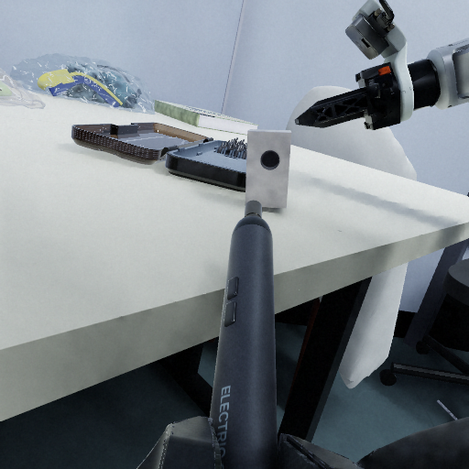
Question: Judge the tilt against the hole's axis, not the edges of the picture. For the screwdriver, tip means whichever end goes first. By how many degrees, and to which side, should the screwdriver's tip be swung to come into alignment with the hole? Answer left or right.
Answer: 1.9 degrees, right

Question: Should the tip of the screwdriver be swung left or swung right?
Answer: It should be swung right.

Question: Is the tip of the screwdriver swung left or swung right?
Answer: It's swung left.

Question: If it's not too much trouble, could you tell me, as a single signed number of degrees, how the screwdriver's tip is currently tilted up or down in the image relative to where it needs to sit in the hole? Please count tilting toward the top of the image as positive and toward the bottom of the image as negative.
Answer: +18.8°

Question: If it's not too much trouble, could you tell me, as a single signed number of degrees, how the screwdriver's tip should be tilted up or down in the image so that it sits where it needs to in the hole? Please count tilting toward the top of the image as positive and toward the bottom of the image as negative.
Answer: -18.8°

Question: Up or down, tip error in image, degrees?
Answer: Up 18.8°

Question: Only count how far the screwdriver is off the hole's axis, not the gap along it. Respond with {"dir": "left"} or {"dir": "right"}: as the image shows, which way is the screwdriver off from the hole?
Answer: {"dir": "left"}

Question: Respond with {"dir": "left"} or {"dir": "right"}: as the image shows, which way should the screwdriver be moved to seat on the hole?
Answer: {"dir": "right"}

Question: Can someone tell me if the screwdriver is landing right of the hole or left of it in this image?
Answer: It's landing left of it.

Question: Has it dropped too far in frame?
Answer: Yes

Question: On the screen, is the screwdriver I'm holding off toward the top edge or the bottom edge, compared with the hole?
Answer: bottom

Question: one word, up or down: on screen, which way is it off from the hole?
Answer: down
